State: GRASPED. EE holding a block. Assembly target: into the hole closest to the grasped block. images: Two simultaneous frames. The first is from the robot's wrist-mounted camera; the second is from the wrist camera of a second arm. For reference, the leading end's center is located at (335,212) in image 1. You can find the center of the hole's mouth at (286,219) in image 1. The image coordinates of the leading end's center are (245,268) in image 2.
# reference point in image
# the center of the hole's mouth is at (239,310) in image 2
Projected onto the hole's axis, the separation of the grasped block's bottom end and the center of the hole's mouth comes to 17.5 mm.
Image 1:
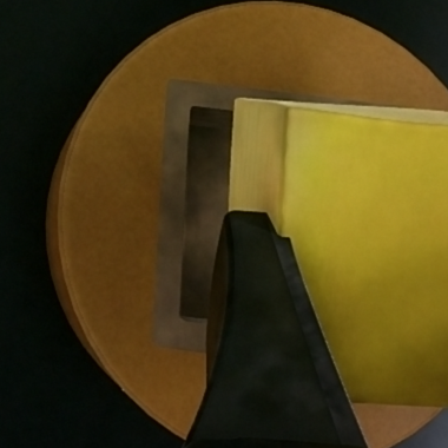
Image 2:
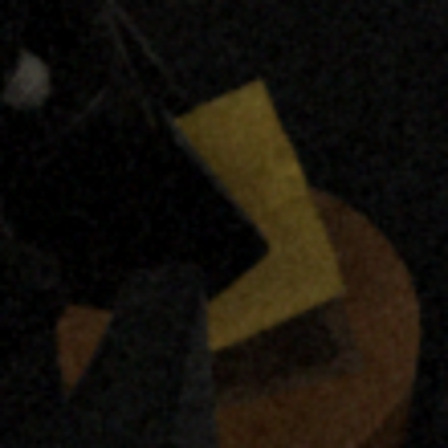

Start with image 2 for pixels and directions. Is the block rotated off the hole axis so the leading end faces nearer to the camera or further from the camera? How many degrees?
0°

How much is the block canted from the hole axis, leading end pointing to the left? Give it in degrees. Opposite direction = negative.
-14

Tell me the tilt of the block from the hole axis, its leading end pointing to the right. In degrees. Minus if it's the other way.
14

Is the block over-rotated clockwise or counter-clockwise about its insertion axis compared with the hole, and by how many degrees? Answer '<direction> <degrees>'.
counter-clockwise 2

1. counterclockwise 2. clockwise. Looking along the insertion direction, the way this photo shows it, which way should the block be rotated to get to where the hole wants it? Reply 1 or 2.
2

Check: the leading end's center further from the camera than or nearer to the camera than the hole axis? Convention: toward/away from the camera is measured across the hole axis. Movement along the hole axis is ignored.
nearer

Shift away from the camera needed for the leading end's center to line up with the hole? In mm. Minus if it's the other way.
1.9

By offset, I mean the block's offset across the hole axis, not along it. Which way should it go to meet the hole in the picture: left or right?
Left

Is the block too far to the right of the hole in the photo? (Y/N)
Y
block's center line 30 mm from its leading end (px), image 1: (404,257)
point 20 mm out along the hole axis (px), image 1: (327,214)
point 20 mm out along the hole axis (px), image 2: (239,253)
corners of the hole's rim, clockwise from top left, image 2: (138,266), (291,229), (345,357), (179,402)
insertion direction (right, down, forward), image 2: [-0.02, 0.78, 0.62]
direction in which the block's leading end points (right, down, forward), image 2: [0.23, 0.76, 0.61]
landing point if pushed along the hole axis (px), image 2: (244,317)
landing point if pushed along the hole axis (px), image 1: (298,217)
